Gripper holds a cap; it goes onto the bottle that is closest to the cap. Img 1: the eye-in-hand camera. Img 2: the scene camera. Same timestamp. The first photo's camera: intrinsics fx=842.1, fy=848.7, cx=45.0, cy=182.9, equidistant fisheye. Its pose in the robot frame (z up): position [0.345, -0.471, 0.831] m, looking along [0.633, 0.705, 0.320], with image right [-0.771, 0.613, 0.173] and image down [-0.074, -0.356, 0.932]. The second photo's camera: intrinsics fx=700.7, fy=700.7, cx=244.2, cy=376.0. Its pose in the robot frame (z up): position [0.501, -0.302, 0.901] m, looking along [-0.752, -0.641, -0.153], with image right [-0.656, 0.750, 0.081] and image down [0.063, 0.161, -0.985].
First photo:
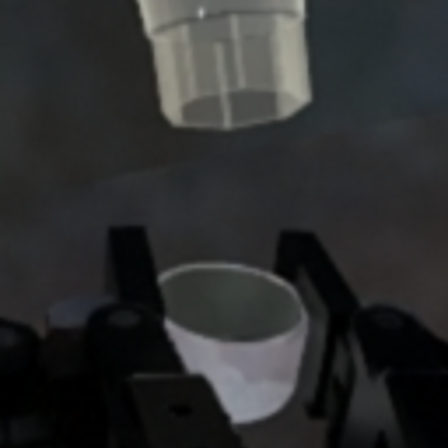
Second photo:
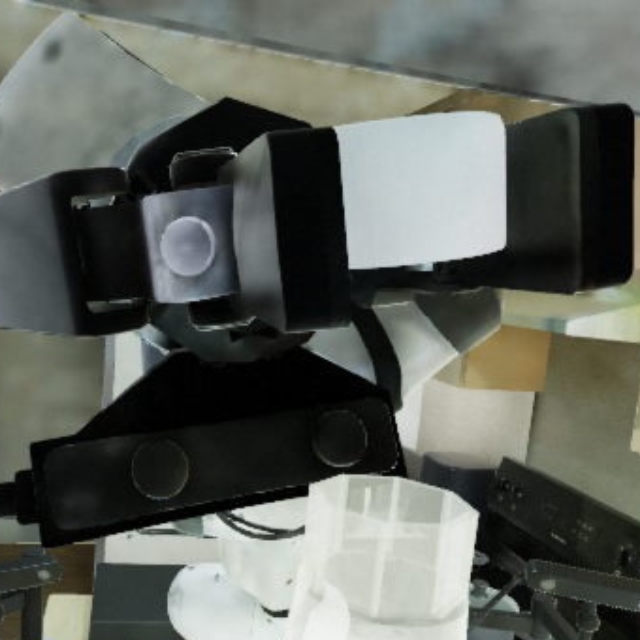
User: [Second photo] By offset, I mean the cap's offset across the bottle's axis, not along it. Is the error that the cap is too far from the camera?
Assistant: No
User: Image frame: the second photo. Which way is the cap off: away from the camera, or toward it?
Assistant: toward
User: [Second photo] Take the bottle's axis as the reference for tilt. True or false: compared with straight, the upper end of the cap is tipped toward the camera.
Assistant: True
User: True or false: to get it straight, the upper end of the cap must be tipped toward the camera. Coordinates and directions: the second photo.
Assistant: False
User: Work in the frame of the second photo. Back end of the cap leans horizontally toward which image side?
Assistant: Left
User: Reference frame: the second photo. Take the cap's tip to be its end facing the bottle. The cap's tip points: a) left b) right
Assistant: b
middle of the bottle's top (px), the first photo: [235, 106]
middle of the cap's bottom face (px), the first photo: [228, 301]
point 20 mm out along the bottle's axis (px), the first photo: [247, 217]
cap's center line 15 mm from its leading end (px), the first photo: [218, 370]
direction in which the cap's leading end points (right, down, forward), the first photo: [0.03, -0.93, -0.38]
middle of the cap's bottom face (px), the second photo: [391, 254]
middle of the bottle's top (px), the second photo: [391, 498]
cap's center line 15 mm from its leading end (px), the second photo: [385, 143]
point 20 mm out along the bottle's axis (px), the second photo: [407, 367]
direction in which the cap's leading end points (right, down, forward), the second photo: [0.11, 0.96, 0.24]
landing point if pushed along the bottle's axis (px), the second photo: [364, 499]
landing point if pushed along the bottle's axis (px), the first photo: [207, 109]
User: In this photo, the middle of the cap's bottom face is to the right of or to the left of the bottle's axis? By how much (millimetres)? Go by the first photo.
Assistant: left, 4.8 mm
